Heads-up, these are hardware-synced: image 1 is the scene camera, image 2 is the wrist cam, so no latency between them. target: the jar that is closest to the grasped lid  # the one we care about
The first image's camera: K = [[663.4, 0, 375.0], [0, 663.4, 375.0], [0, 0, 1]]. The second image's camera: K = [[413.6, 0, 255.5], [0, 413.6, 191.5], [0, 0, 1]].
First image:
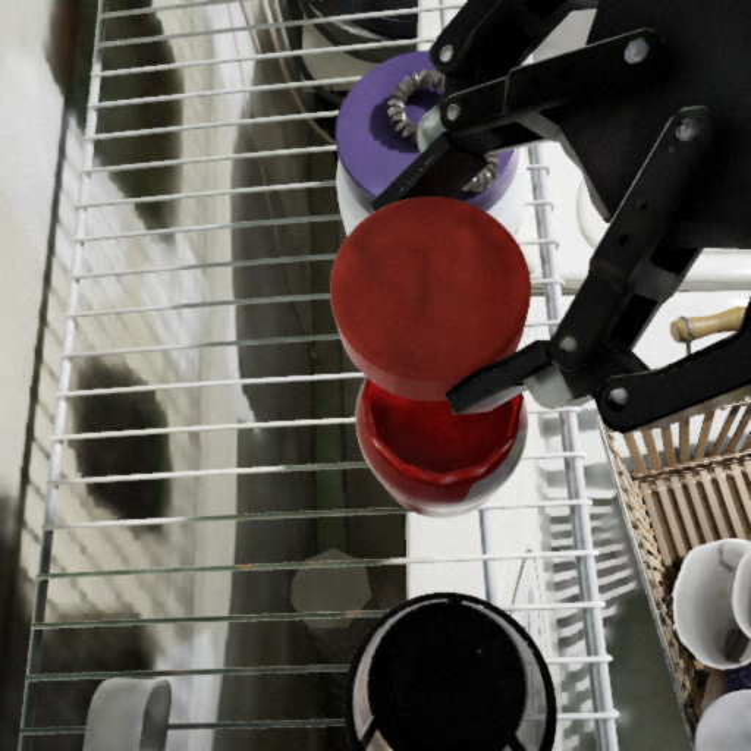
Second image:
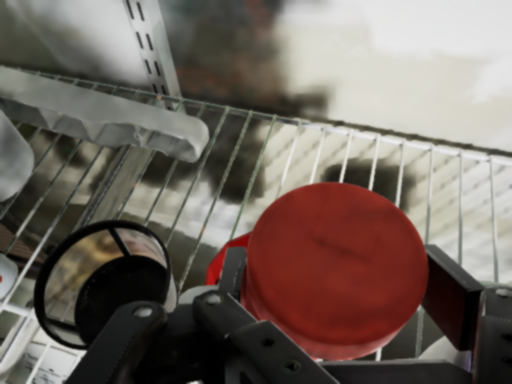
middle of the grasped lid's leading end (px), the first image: (429, 311)
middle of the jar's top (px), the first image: (441, 396)
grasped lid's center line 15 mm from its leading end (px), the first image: (429, 293)
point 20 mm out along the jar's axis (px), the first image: (442, 380)
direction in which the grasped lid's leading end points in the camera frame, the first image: [0.08, 0.30, 0.95]
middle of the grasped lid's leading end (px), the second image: (328, 276)
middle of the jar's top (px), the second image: (267, 285)
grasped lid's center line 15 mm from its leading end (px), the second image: (333, 261)
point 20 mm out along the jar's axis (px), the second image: (266, 267)
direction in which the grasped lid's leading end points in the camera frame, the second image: [0.03, 0.55, 0.83]
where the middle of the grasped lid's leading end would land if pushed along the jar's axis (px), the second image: (323, 294)
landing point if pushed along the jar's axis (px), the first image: (429, 332)
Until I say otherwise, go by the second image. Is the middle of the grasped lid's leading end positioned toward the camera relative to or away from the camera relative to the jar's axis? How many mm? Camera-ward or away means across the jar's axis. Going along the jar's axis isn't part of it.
toward, 0.3 mm
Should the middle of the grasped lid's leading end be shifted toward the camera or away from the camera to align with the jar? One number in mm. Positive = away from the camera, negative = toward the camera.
0.3
